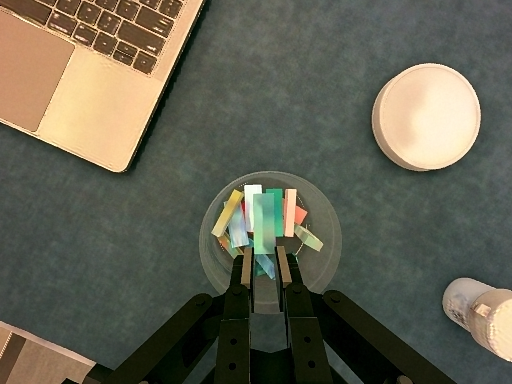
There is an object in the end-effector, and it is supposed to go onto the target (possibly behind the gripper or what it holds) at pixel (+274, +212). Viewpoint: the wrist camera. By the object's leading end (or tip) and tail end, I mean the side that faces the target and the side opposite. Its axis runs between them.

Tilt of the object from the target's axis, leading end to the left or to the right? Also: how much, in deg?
Unclear from this view: somewhere between 21.0° left and 8.0° right. A closer look or another angle would help.
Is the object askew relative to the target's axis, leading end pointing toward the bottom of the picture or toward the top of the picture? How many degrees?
Unclear from this view: probably between 19.0° up and 9.0° down. A closer look or another angle would help.
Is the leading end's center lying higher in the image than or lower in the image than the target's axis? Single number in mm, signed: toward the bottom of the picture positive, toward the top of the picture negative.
3
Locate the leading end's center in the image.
(263, 222)
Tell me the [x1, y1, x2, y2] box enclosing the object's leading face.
[253, 193, 274, 251]
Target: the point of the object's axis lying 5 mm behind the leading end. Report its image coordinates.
(264, 223)
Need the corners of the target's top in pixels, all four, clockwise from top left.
(265, 188), (282, 188), (283, 236), (266, 237)
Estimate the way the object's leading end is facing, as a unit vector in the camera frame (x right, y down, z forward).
[-0.03, 0.03, 1.00]
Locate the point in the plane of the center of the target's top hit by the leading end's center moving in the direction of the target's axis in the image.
(260, 216)
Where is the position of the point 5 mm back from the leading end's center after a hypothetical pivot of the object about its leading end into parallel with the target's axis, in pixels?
(264, 223)
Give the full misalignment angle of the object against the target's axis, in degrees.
2.8
